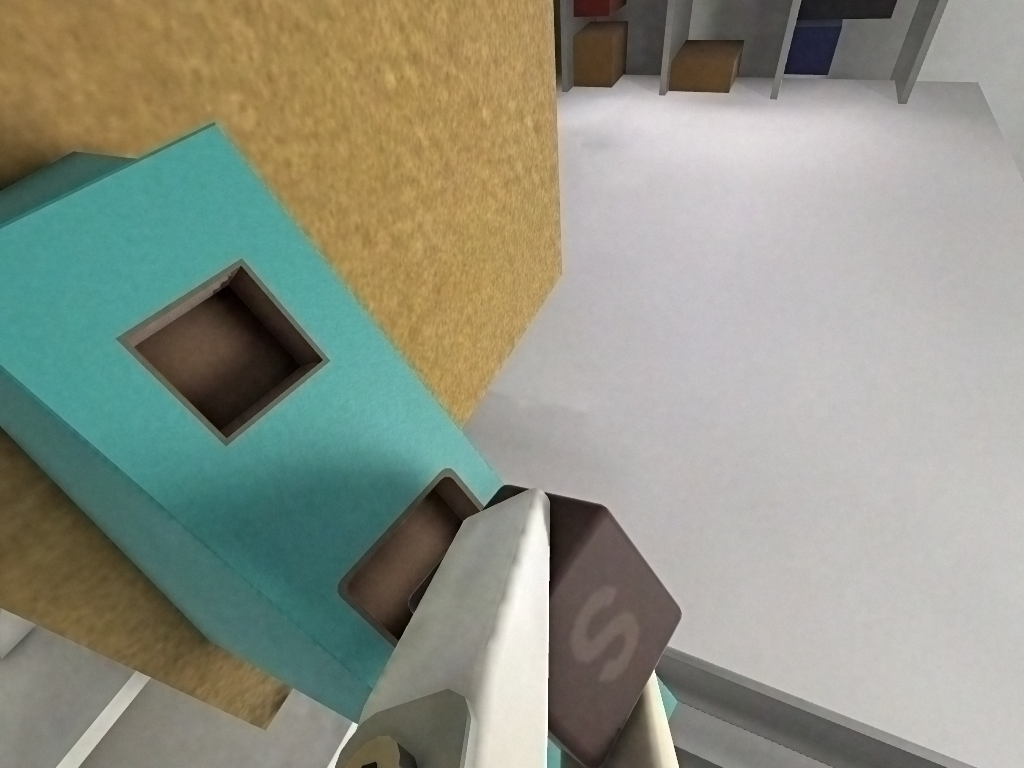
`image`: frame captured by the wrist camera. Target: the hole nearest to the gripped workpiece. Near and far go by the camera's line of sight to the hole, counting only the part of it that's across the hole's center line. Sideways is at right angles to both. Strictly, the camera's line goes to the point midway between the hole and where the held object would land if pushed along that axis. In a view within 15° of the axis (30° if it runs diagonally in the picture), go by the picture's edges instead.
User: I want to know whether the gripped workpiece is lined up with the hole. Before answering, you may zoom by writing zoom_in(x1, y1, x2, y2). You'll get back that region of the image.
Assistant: zoom_in(240, 278, 730, 768)
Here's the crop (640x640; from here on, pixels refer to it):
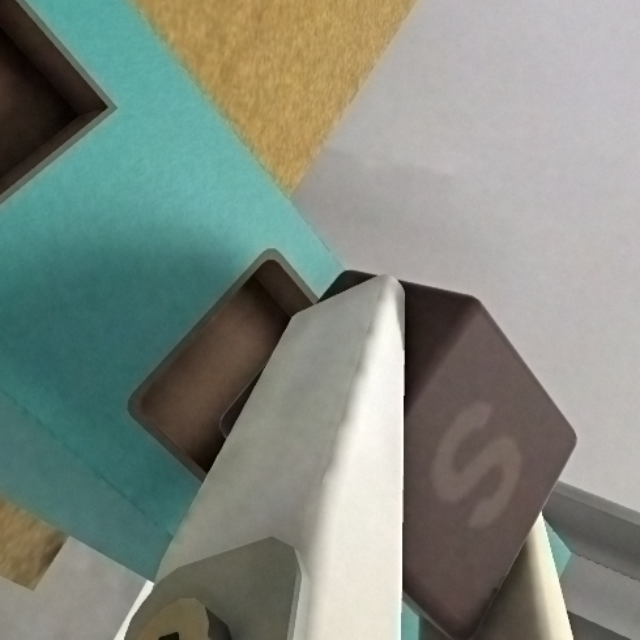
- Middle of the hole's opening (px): [264, 385]
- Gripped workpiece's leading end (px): [337, 400]
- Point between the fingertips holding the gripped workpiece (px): [413, 381]
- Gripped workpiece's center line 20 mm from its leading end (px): [416, 440]
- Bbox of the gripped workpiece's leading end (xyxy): [210, 263, 439, 540]
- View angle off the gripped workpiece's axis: 38 degrees
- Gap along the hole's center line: 18 mm
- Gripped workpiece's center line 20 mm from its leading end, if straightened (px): [416, 438]
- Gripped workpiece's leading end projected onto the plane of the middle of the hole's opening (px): [283, 374]

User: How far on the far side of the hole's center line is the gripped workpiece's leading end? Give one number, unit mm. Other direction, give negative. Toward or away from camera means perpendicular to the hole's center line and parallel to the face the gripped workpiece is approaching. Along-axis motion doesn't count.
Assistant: 3

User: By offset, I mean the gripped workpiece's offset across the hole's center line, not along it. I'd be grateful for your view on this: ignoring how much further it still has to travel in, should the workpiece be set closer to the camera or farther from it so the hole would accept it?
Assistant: closer

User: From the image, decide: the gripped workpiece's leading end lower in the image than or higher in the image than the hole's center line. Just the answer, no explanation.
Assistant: Higher

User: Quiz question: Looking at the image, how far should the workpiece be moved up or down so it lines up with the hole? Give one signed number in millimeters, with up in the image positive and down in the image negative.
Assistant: -3 mm

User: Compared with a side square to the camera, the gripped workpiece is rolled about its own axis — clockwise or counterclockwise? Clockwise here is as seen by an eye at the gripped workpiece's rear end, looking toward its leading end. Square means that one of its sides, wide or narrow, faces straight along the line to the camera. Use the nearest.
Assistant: Clockwise
